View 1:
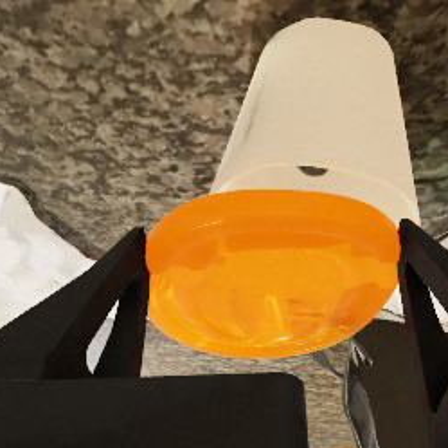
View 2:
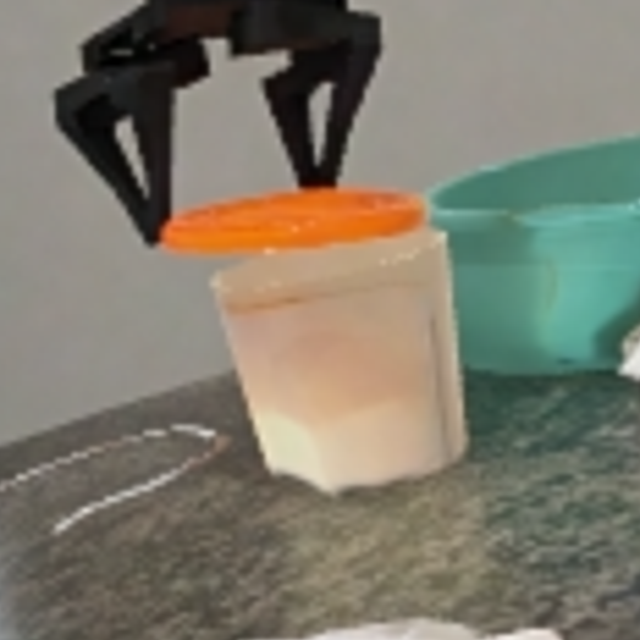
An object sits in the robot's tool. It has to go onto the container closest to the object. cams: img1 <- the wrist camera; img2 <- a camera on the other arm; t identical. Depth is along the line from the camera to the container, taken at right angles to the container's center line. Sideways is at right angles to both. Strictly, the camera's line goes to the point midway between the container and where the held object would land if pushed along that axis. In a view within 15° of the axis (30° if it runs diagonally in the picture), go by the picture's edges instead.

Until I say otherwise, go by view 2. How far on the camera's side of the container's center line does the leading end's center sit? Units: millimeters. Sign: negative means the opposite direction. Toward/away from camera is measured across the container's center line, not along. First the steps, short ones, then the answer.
View 2: leading end at (292, 230), container at (327, 256)
View 1: leading end at (264, 286), container at (297, 262)
Let g be the gap along the axis, d the offset away from view 2's camera, and s the offset to the right in view 2
s ≈ -12.8 mm
In view 2 it looks 14.9 mm out along the axis: 0.99 g + 0.16 d = 14.9
In view 1 it looks -13.0 mm across the axis (right is positive): 0.59 d + 0.81 s = -13.0
Solving: g = 15.8 mm, d = -4.5 mm
Answer: 4.5

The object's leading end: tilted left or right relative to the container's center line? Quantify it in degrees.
8° left

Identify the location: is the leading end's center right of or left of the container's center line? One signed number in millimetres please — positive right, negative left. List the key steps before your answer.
Leading end at (292, 230), container at (327, 256)
Gap along the axis ≈ 15.8 mm
Pushed straight on, it lands at (297, 265)
Its miss has a component of 30.7 px left
Scale that way ≈ 2.4 px/mm
Offset = 30.7 / 2.4 = 12.8 mm
Answer: -12.8

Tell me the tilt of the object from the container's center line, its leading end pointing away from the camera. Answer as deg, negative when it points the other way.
-1

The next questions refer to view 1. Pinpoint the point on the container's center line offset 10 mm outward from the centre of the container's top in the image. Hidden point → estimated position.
(295, 282)

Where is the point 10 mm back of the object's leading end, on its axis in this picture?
(264, 308)

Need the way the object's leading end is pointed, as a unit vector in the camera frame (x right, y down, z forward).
[-0.03, -0.90, 0.44]

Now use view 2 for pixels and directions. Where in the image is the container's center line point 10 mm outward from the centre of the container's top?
(323, 234)

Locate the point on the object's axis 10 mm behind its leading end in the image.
(292, 207)

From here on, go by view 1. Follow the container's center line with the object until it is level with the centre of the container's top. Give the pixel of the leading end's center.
(268, 255)

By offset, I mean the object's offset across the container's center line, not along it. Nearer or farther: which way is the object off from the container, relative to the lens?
Nearer

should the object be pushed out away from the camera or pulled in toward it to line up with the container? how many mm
pushed out away from the camera, 3.4 mm
